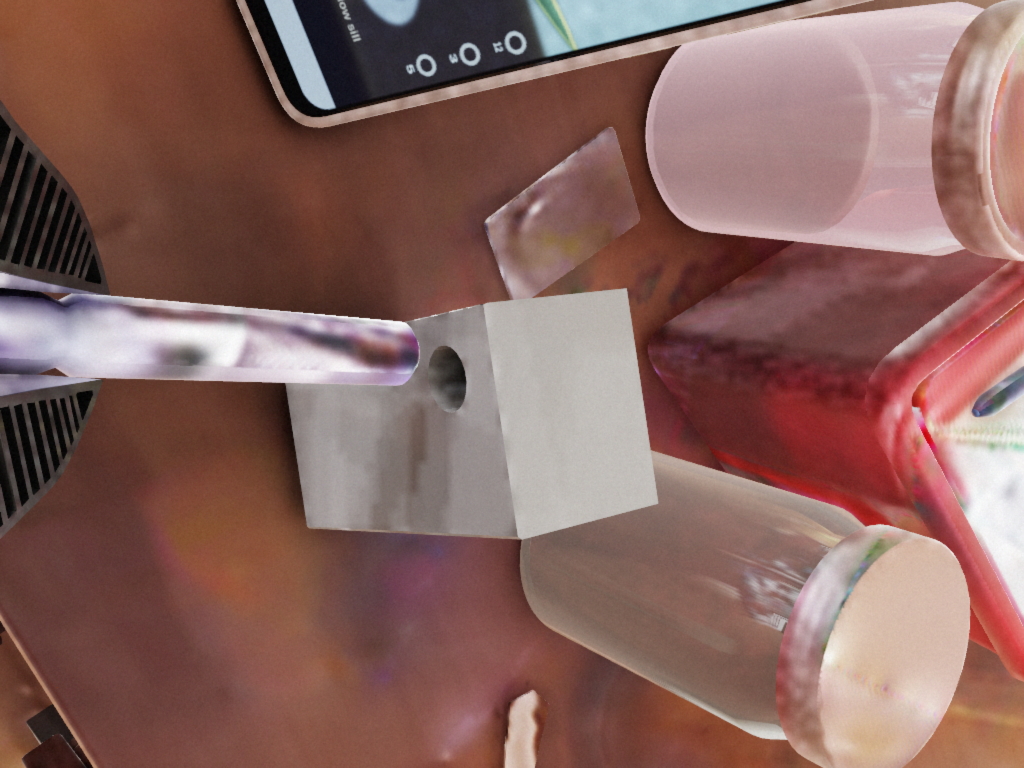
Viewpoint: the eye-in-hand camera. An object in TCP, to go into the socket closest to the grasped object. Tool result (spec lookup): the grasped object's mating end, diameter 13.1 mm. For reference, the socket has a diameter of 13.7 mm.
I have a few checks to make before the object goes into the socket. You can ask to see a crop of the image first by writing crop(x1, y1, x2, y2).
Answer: crop(200, 160, 550, 510)
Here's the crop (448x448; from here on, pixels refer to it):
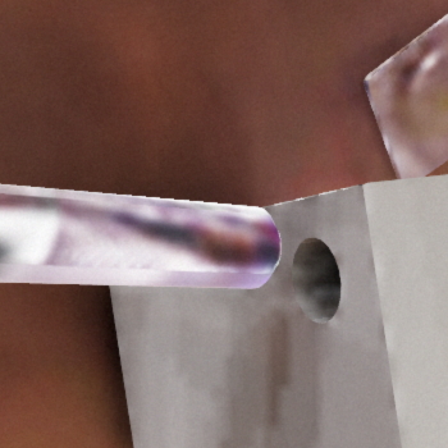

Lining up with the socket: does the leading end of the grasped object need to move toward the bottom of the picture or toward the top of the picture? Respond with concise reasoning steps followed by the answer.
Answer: Leading end at (266, 248), socket at (316, 280)
Gap along the axis ≈ 5.4 mm
Pushed straight in, it lands at (295, 244)
Its miss has a component of 38.1 px toward the top of the picture
Scale that way ≈ 6.23 px/mm
Offset = 38.1 / 6.23 = 6.1 mm
=> Down

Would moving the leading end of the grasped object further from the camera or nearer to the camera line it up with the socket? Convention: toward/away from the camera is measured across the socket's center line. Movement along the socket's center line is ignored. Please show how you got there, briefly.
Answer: Leading end at (266, 248), socket at (316, 280)
Gap along the axis ≈ 5.4 mm
Pushed straight in, it lands at (295, 244)
Its miss has a component of 15.4 px further from the camera
Scale that way ≈ 3.42 px/mm
Offset = 15.4 / 3.42 = 4.5 mm
=> Nearer

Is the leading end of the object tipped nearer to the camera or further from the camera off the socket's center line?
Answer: Further

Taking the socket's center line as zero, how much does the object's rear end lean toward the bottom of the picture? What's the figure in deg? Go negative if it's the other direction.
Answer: -9

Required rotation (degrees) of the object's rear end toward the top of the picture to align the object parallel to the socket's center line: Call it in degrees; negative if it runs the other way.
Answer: -9

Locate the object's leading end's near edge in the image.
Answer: (287, 245)

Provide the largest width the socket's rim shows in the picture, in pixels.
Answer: 86 px

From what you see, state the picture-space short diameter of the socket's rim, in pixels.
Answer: 48 px

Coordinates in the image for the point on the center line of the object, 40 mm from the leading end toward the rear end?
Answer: (36, 235)

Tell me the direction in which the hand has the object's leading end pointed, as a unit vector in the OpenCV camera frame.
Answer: [0.76, 0.03, 0.65]

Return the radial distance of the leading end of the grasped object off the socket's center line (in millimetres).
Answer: 7.6 mm

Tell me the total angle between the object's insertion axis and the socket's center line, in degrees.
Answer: 10 degrees
